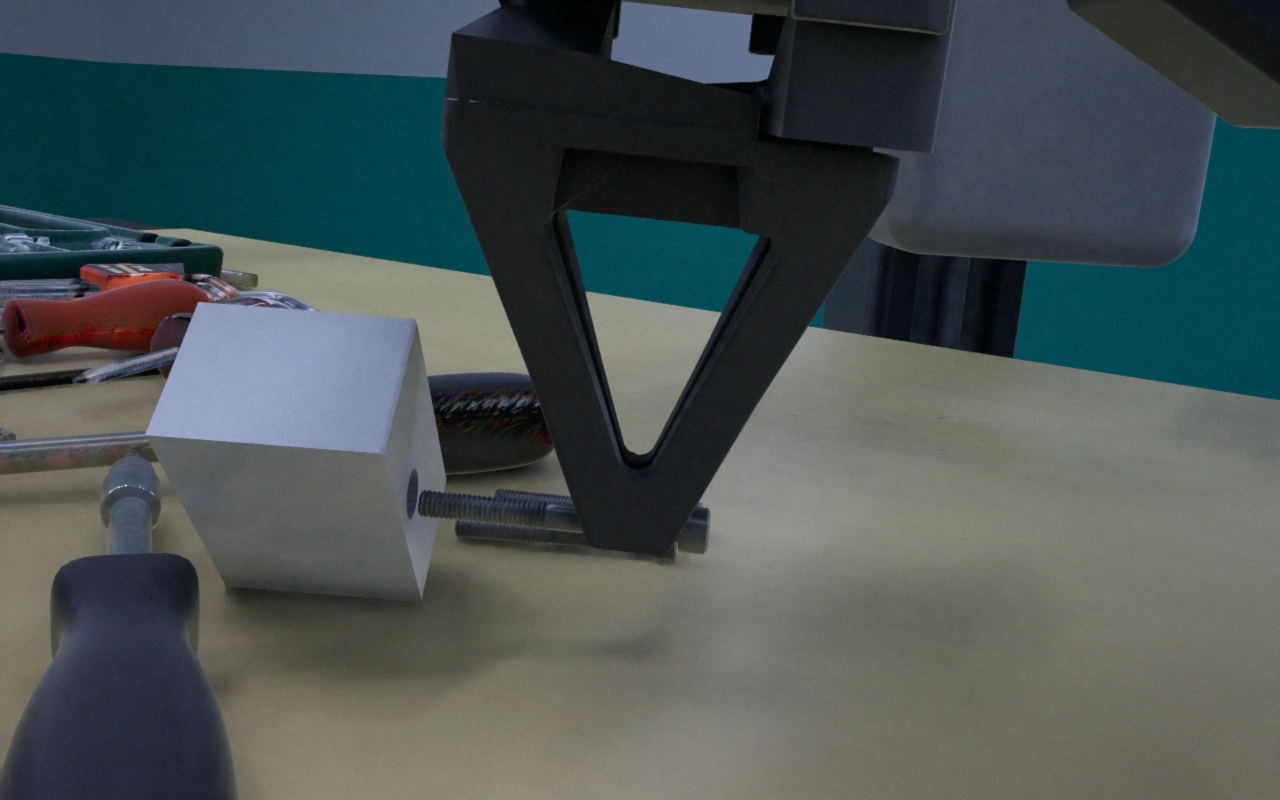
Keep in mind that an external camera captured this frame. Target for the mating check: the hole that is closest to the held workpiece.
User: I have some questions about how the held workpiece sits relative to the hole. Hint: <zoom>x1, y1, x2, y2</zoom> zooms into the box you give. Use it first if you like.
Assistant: <zoom>310, 360, 560, 610</zoom>
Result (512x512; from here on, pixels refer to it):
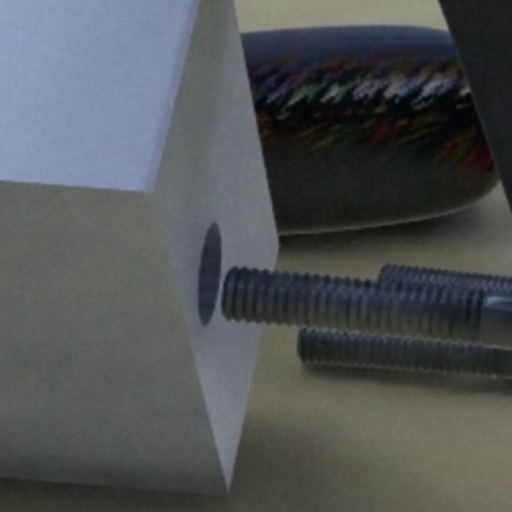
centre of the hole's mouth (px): [209, 273]
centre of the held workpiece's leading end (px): [226, 293]
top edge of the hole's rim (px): [215, 220]
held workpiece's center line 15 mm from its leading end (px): [396, 309]
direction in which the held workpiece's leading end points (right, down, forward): [-1.00, -0.10, 0.01]
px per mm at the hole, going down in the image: 11.3
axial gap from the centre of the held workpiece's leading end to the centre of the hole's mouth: 2.2 mm
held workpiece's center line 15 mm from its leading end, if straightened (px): [396, 306]
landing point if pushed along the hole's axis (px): [201, 291]
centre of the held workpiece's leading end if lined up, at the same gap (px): [234, 275]

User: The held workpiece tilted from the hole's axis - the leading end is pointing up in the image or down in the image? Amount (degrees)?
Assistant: 1° up

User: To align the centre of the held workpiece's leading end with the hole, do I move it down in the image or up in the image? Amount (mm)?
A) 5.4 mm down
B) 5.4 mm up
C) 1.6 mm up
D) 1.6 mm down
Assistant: C

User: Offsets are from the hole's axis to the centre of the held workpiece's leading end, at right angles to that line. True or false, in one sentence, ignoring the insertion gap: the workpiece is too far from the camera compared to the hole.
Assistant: False, it is not too far from the camera.
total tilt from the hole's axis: 1°
